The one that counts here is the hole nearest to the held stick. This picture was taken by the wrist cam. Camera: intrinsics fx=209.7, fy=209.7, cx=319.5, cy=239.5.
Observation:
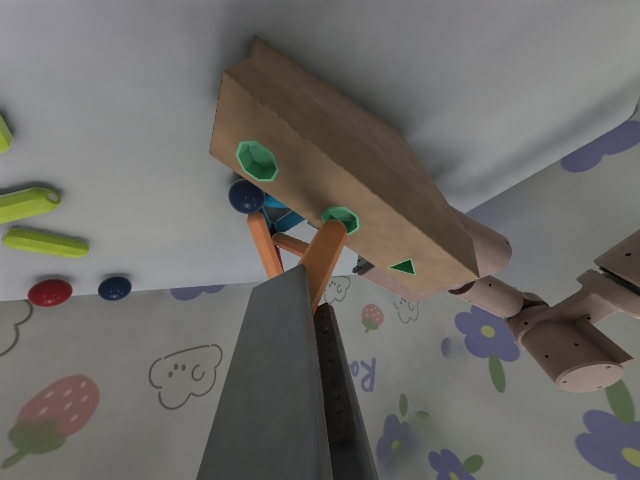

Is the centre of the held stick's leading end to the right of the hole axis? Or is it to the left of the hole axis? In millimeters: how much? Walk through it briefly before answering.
Leading end at (336, 226), hole at (340, 221)
Gap along the axis ≈ 2.7 mm
Pushed straight in, it lands at (337, 223)
Its miss has a component of 1.5 px to the left
Scale that way ≈ 1.54 px/mm
Offset = 1.5 / 1.54 = 1.0 mm
Final answer: left, 1.0 mm
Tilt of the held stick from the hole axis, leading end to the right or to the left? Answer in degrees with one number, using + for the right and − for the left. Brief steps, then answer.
Leading end at (336, 226)
30 mm back along its center line: (319, 258)
If it were straight, that would be at (324, 264)
The difference has a component of 5.6 px to the left
At about 1.8 px/mm, that's 5.6 / 1.8 = 3.1 mm
Its back end leans asin(3.1 / 30) = 6° that way, so its leading end points to the right
Final answer: 6
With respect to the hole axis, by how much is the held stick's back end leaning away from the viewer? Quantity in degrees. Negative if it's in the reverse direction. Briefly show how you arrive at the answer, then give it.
Leading end at (336, 226)
30 mm back along its center line: (319, 258)
If it were straight, that would be at (324, 264)
The difference has a component of 3.3 px toward the viewer
At about 0.94 px/mm, that's 3.3 / 0.94 = 3.5 mm
Its back end leans asin(3.5 / 30) = 7° that way, so its leading end points away from the viewer
Final answer: -7
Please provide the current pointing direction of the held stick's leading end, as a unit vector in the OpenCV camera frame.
[0.36, -0.64, 0.68]
